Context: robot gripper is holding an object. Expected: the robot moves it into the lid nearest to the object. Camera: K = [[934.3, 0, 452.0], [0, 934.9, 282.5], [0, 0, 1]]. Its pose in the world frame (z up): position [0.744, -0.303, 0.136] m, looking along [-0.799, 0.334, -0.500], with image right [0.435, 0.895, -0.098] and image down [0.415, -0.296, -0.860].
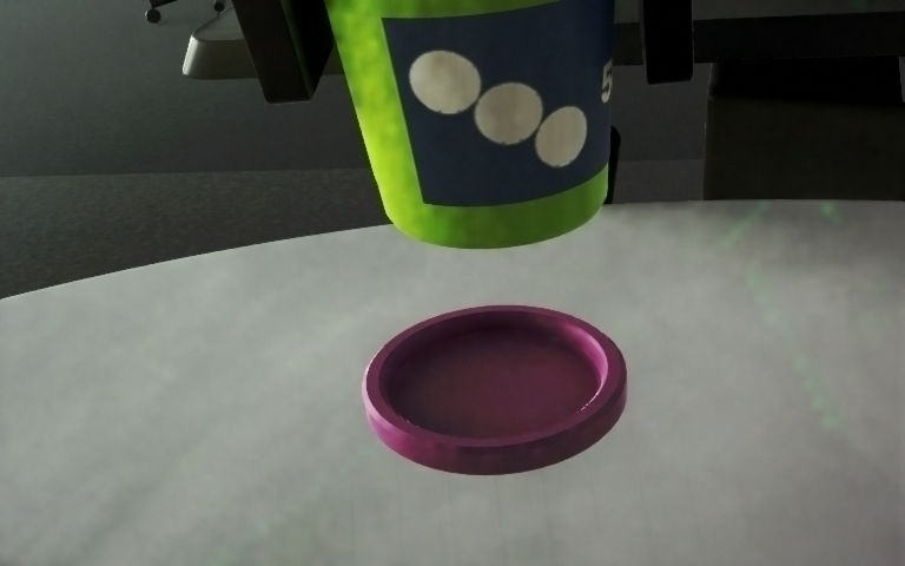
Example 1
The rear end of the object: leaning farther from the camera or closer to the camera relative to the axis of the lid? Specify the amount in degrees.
farther, 1°
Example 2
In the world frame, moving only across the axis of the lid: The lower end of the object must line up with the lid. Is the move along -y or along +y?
-y
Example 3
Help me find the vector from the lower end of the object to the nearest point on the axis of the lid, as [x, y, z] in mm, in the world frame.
[-3.8, -1.7, 0.0]
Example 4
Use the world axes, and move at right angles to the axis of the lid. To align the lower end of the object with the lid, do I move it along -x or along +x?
-x
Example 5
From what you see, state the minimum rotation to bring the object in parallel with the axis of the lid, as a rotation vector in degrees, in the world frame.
[0, 0, 0]
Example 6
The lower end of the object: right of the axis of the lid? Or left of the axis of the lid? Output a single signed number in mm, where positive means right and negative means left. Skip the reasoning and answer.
+3
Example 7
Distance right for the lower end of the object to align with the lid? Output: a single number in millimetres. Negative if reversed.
-3
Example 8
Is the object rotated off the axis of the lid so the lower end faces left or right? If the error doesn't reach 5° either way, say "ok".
ok
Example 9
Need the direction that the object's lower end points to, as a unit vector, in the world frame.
[0.01, -0.01, -1.00]
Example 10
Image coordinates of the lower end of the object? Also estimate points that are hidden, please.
[495, 202]
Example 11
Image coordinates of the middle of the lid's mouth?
[492, 368]
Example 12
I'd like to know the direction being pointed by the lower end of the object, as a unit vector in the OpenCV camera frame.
[0.10, 0.87, 0.49]
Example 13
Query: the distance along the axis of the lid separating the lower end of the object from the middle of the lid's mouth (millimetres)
36 mm
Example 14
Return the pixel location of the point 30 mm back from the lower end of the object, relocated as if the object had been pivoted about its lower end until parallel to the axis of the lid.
[481, 27]
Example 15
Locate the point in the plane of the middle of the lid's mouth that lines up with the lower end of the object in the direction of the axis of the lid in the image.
[510, 374]
